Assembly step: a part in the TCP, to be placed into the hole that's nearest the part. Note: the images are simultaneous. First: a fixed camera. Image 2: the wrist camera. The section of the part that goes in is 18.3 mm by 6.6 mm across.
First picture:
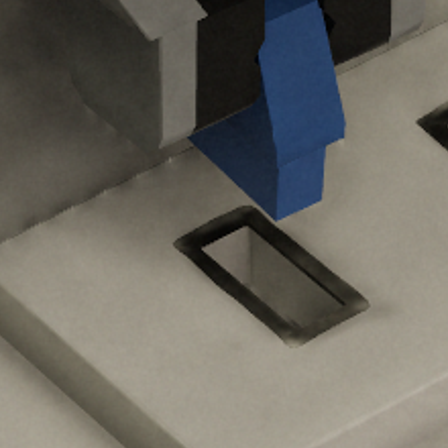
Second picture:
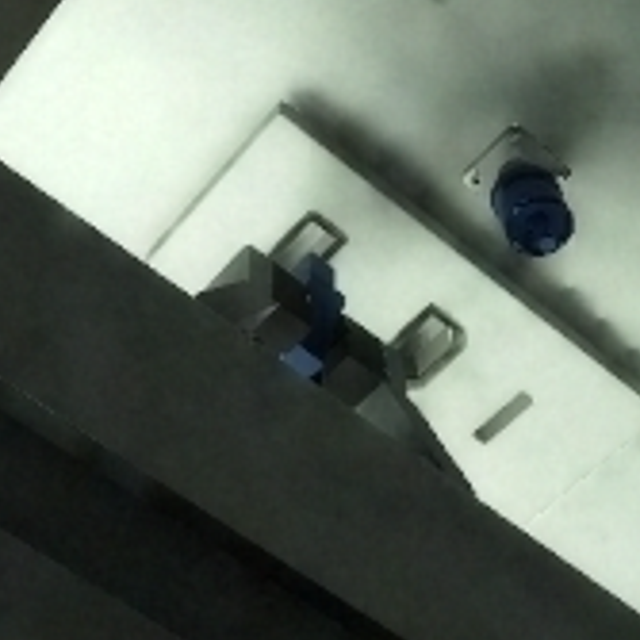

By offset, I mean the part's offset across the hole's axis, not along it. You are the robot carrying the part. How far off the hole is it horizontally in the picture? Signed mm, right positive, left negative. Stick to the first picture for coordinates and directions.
-2.1 mm
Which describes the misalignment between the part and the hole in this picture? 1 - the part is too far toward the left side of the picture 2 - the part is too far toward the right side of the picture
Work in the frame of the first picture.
1
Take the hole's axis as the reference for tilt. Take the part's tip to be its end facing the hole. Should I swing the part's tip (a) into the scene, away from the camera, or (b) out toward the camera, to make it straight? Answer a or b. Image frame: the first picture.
b
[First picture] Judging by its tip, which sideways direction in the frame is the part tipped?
Left
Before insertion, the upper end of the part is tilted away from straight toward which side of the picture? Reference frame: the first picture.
Right
